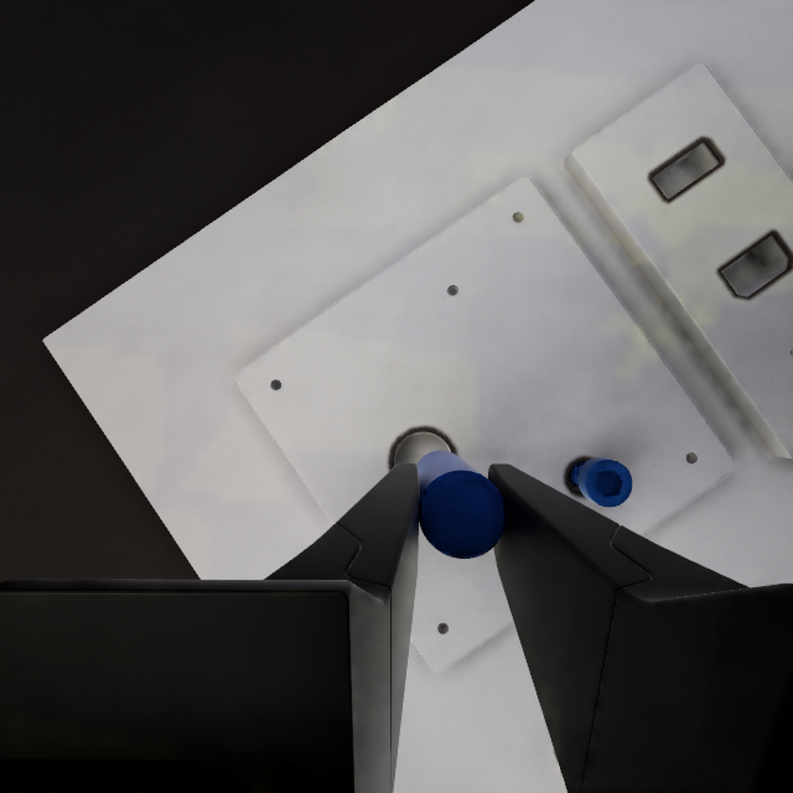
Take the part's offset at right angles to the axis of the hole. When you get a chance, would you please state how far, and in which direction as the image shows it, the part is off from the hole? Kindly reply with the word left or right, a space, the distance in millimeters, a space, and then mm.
right 4.5 mm

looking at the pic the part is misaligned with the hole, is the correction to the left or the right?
to the left

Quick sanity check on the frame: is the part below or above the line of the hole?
Below

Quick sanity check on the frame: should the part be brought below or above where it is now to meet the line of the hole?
Above
